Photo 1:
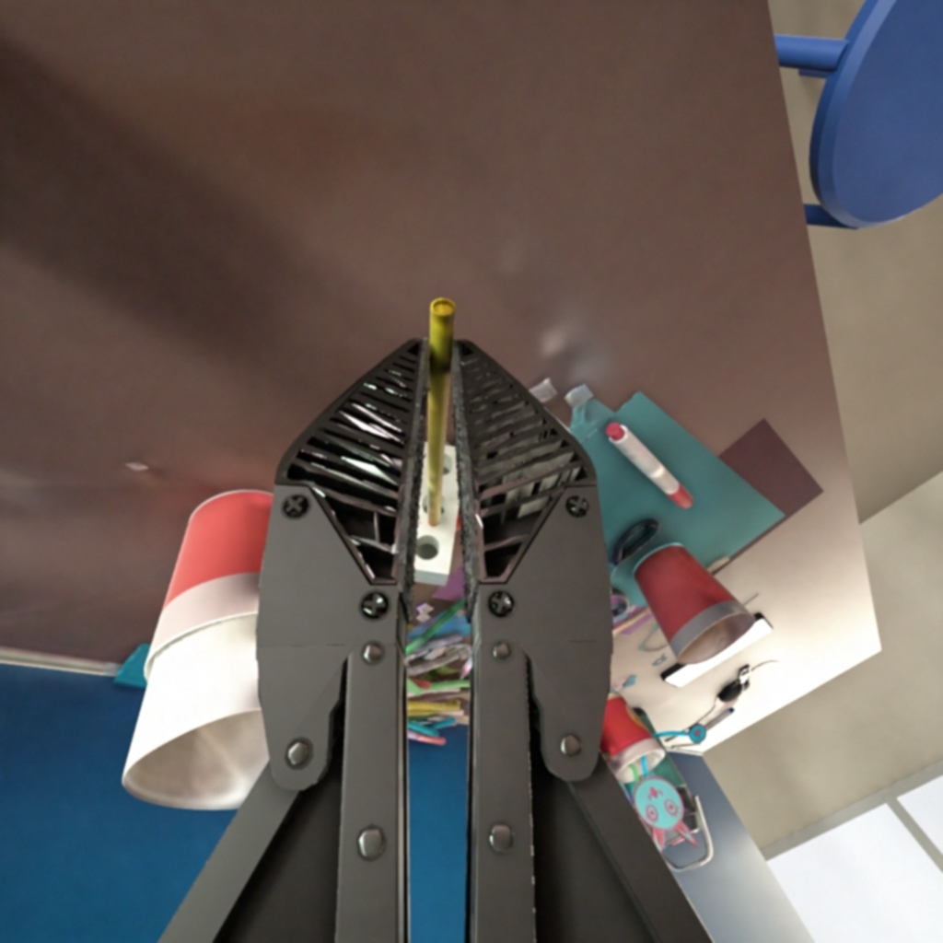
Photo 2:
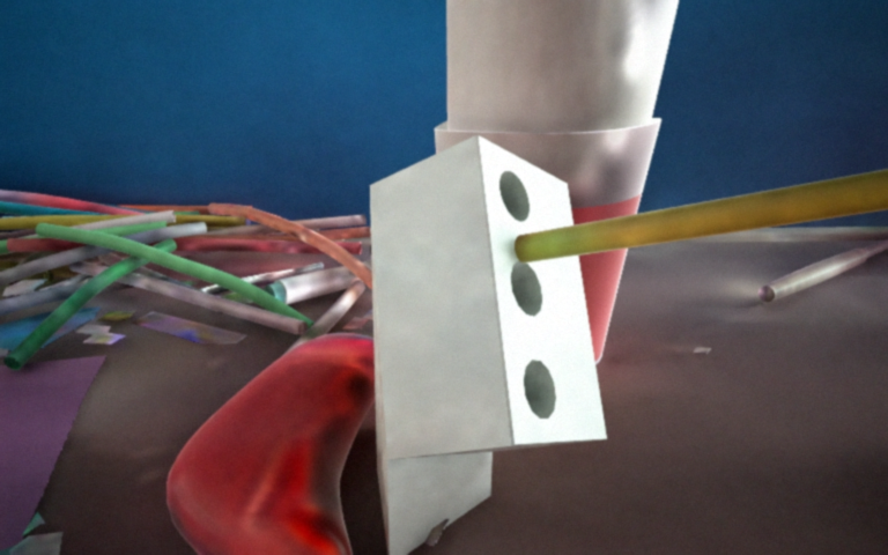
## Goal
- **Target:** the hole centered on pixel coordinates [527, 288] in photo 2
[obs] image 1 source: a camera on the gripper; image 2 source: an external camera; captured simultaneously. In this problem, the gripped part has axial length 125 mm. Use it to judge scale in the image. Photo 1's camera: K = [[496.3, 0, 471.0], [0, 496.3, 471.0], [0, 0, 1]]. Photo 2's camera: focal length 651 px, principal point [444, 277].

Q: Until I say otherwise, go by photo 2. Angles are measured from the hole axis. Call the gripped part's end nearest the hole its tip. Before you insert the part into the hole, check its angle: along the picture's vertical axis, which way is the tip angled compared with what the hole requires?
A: Up
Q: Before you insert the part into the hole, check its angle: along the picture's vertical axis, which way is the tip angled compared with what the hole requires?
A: Up
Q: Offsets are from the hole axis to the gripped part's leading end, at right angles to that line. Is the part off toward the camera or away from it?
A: away
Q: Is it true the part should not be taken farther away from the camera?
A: Yes
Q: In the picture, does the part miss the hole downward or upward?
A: It misses upward in the picture.
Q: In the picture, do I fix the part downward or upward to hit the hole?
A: Fix it downward in the picture.
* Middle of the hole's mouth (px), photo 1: [434, 504]
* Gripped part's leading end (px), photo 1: [433, 521]
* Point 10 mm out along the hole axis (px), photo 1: [434, 497]
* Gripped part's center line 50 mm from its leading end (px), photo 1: [436, 466]
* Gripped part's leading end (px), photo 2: [521, 249]
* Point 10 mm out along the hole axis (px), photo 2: [570, 276]
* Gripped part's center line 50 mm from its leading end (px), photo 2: [790, 204]
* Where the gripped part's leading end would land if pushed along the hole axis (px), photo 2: [519, 249]
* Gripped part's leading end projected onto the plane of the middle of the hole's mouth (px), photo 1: [433, 521]
